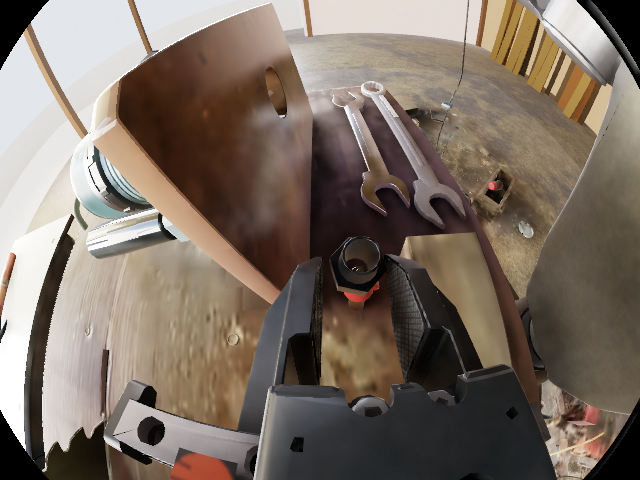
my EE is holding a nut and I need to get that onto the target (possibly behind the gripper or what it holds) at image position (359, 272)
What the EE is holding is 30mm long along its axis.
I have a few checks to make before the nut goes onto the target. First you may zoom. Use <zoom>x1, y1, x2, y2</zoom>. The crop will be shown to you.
<zoom>320, 210, 420, 310</zoom>
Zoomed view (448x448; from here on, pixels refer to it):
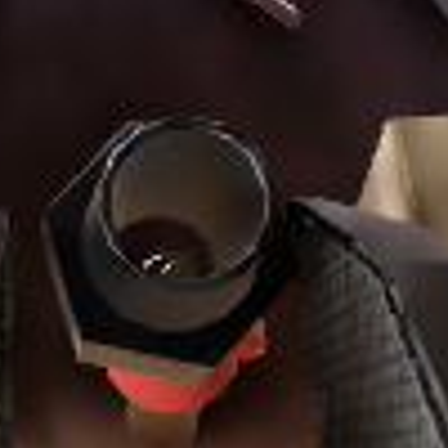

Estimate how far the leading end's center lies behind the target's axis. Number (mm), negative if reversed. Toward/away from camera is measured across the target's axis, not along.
-5

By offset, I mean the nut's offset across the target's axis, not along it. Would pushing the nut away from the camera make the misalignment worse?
No

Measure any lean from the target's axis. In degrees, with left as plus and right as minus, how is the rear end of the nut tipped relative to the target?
-4°

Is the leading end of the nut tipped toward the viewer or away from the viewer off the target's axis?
Away

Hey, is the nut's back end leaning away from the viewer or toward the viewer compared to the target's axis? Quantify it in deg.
14 degrees toward

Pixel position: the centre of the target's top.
x=179, y=278

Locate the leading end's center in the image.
x=158, y=275

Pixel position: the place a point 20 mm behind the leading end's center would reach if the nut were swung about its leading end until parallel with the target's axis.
x=164, y=180

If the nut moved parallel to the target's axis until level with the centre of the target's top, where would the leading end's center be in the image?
x=155, y=314

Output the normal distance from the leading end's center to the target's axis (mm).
5
